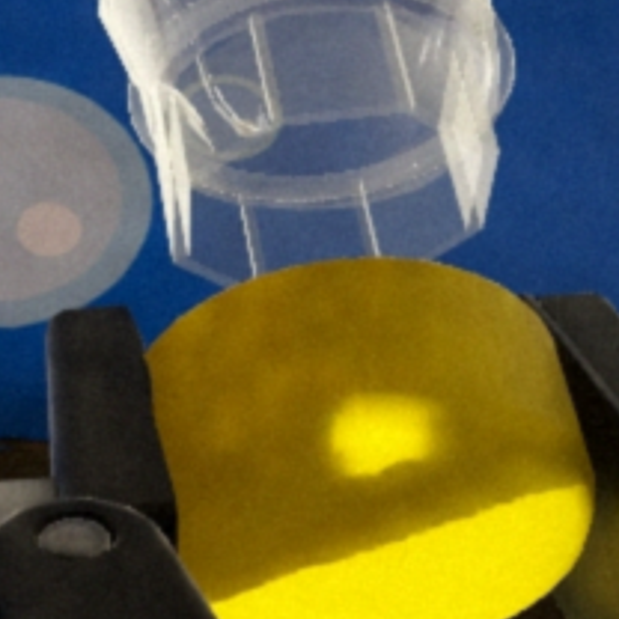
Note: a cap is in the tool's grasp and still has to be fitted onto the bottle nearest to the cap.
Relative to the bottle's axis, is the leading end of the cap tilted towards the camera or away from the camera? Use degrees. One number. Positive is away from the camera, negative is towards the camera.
7
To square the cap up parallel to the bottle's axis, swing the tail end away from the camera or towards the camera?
Away
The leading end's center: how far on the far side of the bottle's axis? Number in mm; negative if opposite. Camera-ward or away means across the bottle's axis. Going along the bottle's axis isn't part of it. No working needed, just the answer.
-3.8
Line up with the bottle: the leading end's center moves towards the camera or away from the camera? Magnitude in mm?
Away, 3.8 mm
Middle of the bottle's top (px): (332, 209)
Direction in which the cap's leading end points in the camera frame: [-0.06, -0.74, 0.67]
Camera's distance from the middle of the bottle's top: 18.1 cm
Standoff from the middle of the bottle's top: 20.6 mm
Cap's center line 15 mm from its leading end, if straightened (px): (374, 560)
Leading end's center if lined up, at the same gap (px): (376, 409)
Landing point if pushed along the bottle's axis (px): (297, 192)
